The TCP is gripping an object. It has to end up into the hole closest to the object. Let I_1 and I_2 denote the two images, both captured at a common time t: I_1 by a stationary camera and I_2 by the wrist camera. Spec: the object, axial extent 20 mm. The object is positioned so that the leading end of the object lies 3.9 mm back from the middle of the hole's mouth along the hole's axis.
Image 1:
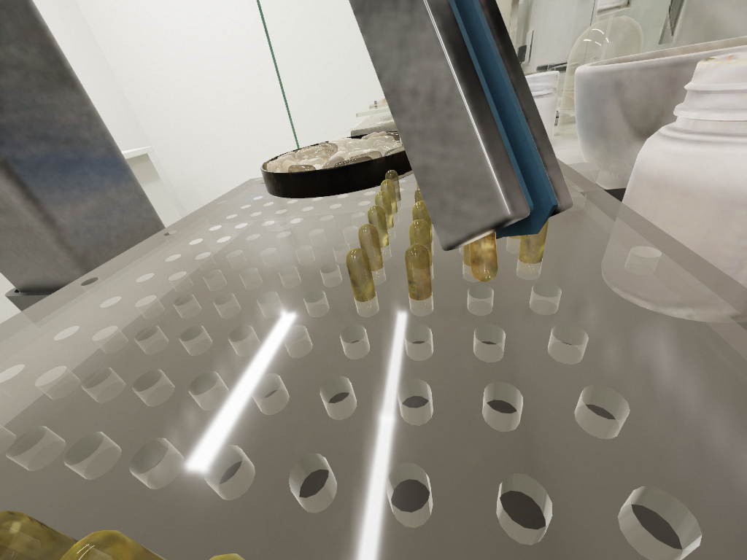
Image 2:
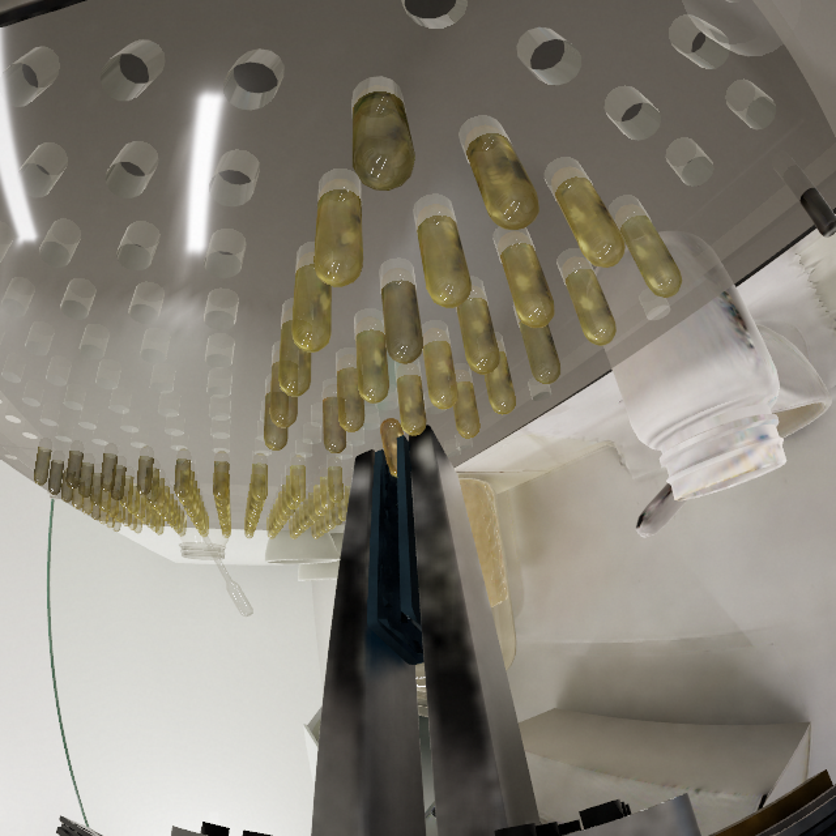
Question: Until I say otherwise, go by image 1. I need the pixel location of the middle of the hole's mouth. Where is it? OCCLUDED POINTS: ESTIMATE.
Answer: (480, 291)
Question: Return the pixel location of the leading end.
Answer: (485, 282)
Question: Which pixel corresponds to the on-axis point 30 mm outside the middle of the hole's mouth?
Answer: (485, 172)
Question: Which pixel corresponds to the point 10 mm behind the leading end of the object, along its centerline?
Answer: (482, 241)
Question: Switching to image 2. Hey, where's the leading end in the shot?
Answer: (389, 421)
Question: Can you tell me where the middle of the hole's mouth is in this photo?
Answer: (387, 406)
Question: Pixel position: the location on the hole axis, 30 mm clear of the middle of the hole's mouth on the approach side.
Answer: (397, 512)
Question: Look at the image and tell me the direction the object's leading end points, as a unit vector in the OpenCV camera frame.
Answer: [-0.21, -0.69, 0.69]
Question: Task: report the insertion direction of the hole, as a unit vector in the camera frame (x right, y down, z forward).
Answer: [-0.11, -0.92, 0.38]
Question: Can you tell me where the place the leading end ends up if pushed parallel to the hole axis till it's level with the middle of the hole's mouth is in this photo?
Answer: (387, 408)
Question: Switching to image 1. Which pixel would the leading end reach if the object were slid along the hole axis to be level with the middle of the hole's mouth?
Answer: (484, 294)
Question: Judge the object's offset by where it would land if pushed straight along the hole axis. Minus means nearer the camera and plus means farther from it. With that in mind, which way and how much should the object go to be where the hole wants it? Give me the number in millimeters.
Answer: +1.4 mm
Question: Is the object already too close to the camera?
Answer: Yes
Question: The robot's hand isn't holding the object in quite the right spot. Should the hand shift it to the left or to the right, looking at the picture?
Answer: It should shift it to the left.
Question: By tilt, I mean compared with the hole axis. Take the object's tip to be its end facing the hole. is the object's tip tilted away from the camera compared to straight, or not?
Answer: no
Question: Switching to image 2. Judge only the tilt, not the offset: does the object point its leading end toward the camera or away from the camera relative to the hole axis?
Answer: away
